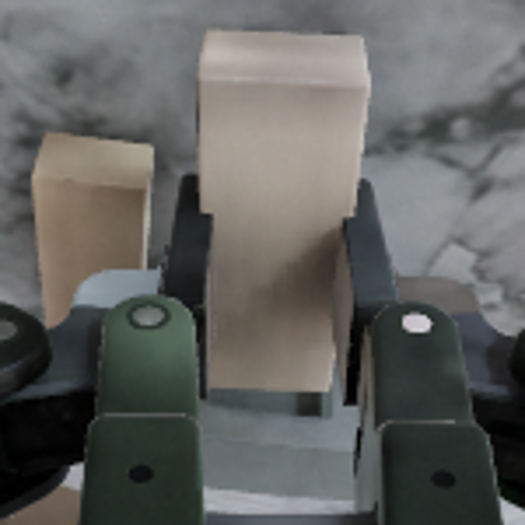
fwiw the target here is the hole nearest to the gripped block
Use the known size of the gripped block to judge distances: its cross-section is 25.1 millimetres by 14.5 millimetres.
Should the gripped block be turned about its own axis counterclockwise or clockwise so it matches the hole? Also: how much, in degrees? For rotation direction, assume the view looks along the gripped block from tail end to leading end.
Clockwise, 0.6 deg
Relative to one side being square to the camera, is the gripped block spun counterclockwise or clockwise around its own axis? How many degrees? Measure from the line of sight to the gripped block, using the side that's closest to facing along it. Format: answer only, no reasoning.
Counterclockwise, 0.9 deg
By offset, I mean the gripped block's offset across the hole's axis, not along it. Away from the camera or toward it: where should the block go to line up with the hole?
Away from it
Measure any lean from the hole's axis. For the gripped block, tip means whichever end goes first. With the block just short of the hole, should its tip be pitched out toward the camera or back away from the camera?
Back away from the camera
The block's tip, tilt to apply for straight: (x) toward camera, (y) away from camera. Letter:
y
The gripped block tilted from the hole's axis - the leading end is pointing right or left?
Right
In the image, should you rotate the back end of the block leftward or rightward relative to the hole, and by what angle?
Rightward, 8.6°
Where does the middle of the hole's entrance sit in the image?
(270, 378)
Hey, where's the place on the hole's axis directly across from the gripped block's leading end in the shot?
(282, 341)
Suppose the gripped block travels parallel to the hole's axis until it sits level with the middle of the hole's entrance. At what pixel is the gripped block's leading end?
(257, 400)
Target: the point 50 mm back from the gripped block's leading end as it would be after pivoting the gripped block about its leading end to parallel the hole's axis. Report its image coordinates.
(317, 206)
